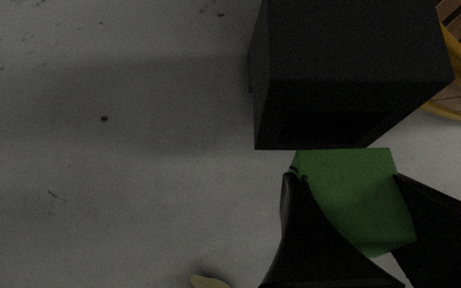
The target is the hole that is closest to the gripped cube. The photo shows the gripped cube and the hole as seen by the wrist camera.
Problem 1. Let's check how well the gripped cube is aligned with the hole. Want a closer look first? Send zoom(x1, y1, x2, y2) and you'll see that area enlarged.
zoom(260, 90, 440, 270)
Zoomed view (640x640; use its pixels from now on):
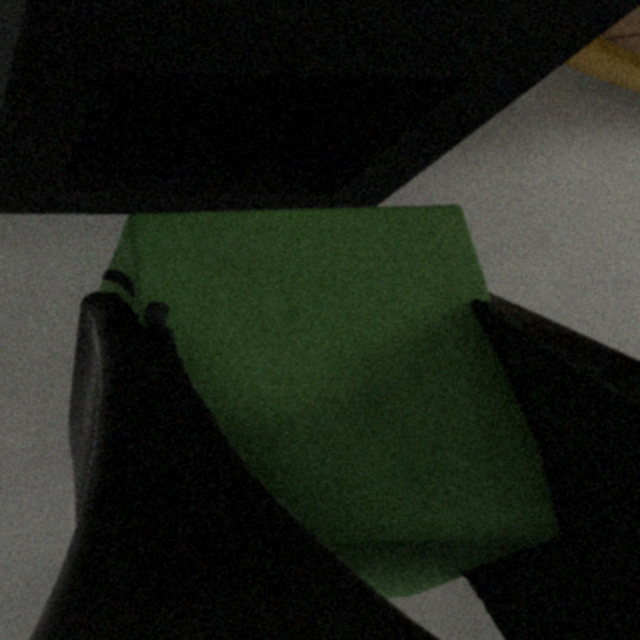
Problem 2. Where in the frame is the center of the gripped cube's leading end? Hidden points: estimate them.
(248, 274)
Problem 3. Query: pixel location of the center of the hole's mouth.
(236, 142)
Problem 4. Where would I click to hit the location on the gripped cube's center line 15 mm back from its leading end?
(276, 399)
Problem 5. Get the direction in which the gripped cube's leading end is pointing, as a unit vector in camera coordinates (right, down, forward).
[-0.04, -0.87, 0.49]
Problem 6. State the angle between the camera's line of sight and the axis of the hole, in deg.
68.7
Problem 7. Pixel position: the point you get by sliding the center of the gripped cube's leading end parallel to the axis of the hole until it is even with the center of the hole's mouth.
(234, 143)
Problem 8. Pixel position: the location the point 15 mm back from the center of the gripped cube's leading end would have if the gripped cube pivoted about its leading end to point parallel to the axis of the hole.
(262, 404)
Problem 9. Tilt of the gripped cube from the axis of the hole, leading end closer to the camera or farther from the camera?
farther
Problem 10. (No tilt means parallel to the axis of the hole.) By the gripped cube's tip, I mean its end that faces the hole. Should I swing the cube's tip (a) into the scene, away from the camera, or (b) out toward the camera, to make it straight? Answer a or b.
b
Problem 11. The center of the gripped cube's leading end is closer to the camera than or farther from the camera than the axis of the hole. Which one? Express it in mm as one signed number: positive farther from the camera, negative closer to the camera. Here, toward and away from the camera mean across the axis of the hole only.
0.5
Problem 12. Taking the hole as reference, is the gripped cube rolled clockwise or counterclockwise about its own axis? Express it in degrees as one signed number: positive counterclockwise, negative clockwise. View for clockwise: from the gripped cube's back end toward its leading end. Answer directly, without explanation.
-0.6
